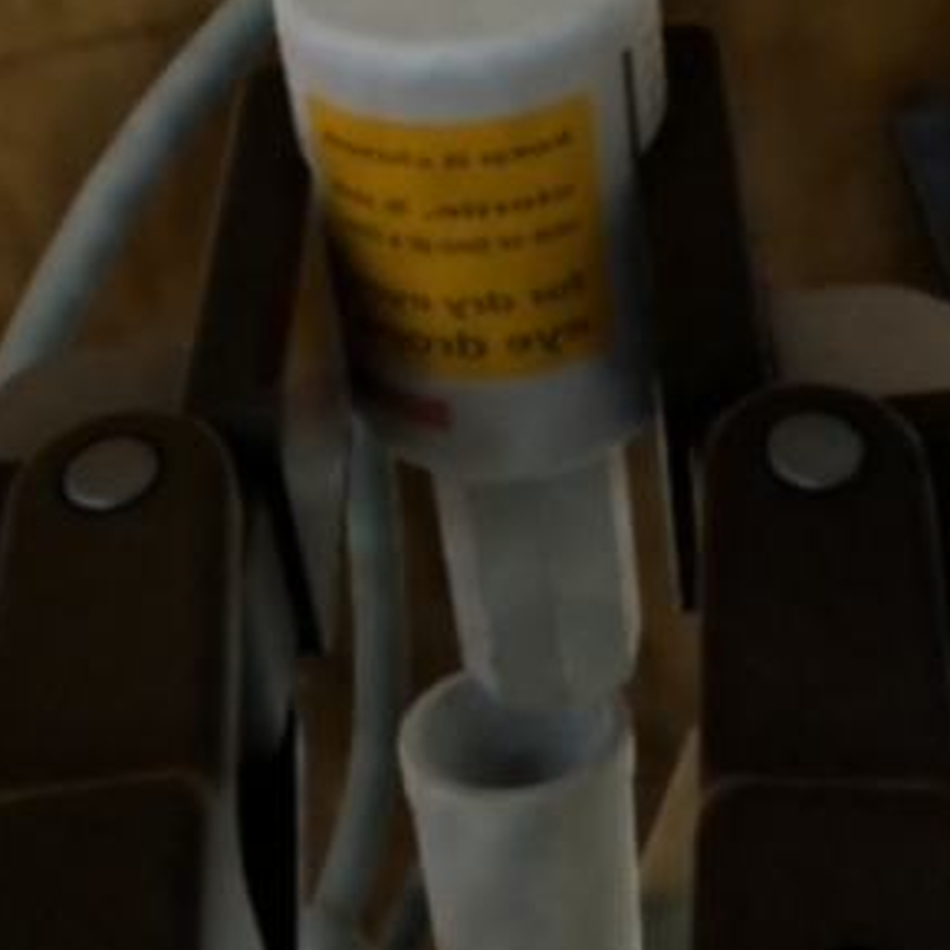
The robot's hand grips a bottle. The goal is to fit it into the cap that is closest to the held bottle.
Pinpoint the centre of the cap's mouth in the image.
(514, 724)
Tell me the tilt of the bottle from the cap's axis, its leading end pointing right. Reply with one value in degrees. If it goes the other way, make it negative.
1
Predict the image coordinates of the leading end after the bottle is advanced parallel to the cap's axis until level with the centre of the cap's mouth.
(561, 721)
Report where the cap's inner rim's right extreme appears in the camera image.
(612, 712)
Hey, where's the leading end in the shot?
(552, 642)
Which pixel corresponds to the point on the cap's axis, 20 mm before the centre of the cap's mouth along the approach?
(490, 508)
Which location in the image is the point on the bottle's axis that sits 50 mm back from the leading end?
(485, 137)
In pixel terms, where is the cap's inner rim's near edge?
(520, 789)
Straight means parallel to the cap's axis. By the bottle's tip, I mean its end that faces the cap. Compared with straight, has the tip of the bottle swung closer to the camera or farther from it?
farther
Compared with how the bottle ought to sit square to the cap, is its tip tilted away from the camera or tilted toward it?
Away from the camera
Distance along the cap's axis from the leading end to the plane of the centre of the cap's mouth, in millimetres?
7.4 mm
